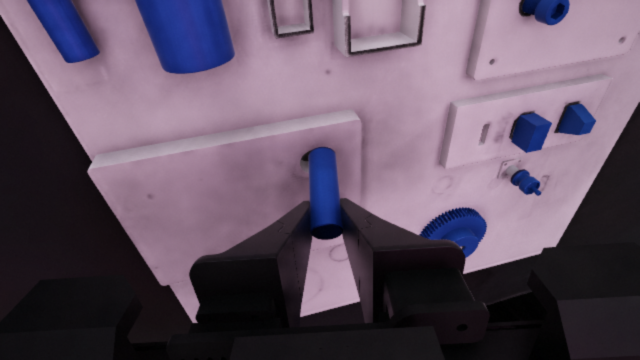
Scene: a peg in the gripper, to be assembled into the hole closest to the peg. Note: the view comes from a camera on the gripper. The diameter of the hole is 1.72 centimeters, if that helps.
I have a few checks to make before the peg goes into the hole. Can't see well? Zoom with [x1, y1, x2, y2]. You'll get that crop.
[240, 110, 390, 260]
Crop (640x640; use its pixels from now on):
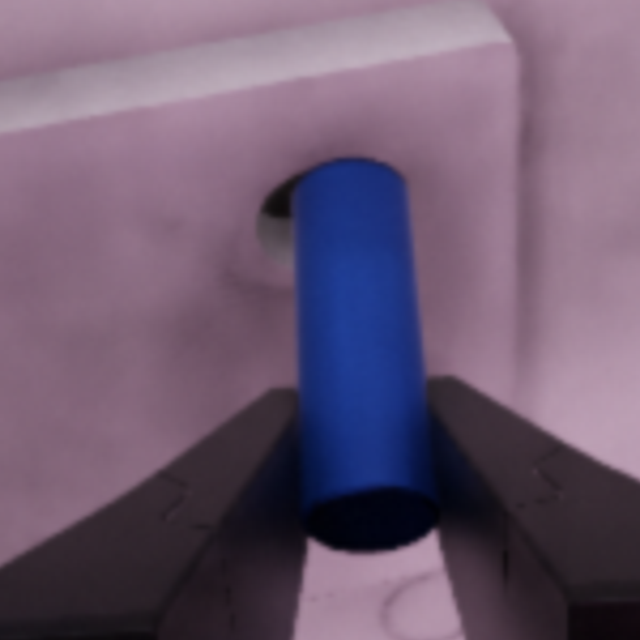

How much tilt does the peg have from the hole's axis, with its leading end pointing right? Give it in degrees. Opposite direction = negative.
15

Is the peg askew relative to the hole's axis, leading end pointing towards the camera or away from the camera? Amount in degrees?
Towards, 11 degrees

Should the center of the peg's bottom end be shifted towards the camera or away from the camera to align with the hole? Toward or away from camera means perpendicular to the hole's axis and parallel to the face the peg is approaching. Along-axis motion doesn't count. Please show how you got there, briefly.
Leading end at [350, 194], hole at [315, 221]
Gap along the axis ≈ 7.1 mm
Pushed straight in, it lands at [338, 167]
Its miss has a component of 41.7 px towards the camera
Scale that way ≈ 5.76 px/mm
Offset = 41.7 / 5.76 = 7.2 mm
Answer: Away

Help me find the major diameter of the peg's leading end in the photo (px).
117 px

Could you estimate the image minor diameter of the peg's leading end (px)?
78 px

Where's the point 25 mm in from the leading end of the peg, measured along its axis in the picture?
[359, 344]

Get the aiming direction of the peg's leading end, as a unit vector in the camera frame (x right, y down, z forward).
[-0.04, -0.80, 0.61]

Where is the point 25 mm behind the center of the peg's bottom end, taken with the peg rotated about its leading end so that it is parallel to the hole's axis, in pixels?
[398, 304]
